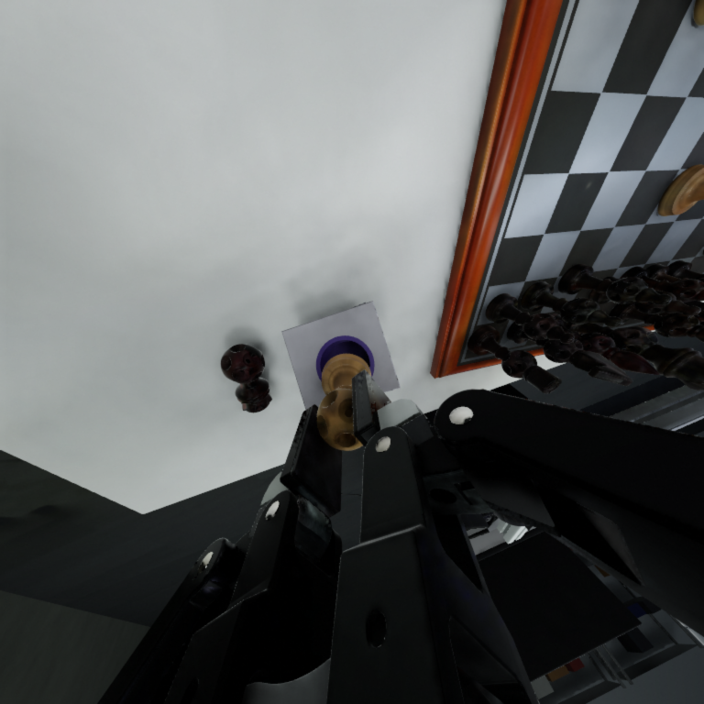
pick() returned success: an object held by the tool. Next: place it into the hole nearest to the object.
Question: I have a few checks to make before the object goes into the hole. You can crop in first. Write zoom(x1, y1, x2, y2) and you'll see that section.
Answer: zoom(260, 310, 410, 460)
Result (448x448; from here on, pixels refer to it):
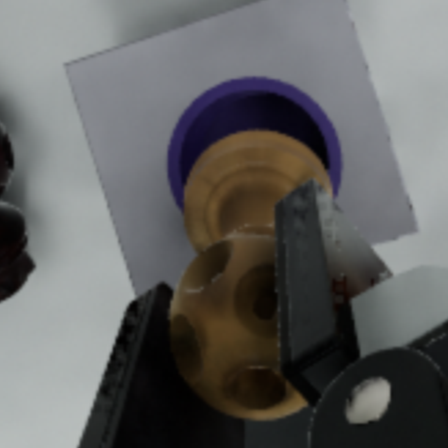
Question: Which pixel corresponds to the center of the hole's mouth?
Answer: (253, 164)
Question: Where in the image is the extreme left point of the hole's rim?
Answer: (179, 164)
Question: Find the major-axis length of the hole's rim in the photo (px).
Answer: 150
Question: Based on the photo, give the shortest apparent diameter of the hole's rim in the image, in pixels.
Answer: 148
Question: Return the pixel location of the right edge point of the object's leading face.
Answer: (332, 196)
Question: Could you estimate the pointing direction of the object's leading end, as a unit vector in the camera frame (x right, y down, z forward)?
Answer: [0.00, -0.29, 0.96]
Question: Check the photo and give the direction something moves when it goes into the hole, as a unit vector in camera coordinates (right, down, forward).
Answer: [0.09, -0.01, 1.00]
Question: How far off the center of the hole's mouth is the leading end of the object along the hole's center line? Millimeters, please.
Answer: Unclear from nearly end-on: roughly 2 to 17 mm. A look from the side would settle it.
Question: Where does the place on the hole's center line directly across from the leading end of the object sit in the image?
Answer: (249, 166)
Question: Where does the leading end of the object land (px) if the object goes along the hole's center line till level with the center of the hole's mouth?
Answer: (262, 194)
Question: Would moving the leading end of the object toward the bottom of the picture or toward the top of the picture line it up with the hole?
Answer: Up
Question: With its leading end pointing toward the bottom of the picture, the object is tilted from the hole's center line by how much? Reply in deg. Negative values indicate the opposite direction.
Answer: -16
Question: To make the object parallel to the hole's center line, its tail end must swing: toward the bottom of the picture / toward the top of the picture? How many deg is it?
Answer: 16° up
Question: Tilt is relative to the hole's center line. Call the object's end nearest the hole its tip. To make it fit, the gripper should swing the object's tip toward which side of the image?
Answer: Right
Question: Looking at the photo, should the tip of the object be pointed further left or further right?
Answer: It should be pointed further right.
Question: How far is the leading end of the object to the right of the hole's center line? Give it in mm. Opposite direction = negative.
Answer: 2
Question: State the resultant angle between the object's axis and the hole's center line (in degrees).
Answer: 17
